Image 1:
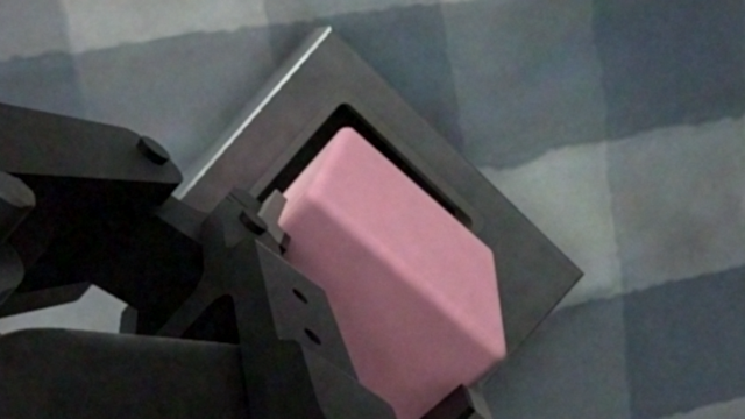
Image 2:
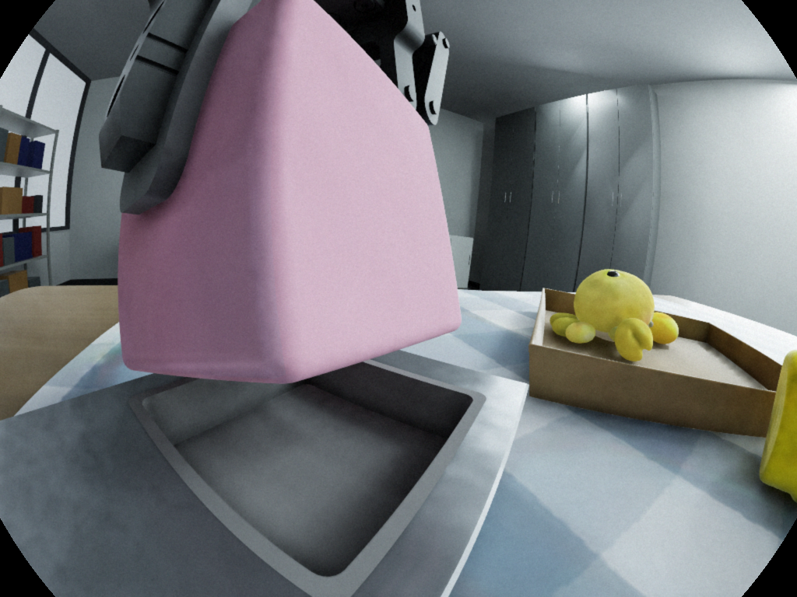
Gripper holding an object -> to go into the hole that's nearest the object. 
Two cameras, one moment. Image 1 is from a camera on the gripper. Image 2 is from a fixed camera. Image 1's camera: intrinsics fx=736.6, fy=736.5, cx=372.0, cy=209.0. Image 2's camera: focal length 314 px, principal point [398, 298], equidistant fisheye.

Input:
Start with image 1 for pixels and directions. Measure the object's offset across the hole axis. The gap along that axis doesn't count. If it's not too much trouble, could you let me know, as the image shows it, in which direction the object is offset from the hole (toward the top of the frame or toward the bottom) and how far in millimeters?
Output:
Toward the bottom of the frame, 2.7 mm
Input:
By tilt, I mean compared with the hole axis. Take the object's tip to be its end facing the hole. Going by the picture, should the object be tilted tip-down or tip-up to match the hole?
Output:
tip-down
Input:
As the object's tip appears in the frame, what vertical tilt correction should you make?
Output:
Tip tilted down
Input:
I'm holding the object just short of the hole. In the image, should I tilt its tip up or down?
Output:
Down
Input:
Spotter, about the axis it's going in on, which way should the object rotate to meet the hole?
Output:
Clockwise
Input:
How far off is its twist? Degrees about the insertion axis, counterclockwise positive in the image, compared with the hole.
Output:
+3
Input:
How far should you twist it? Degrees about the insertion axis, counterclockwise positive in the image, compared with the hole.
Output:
-3
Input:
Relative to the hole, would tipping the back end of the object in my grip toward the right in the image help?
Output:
Yes
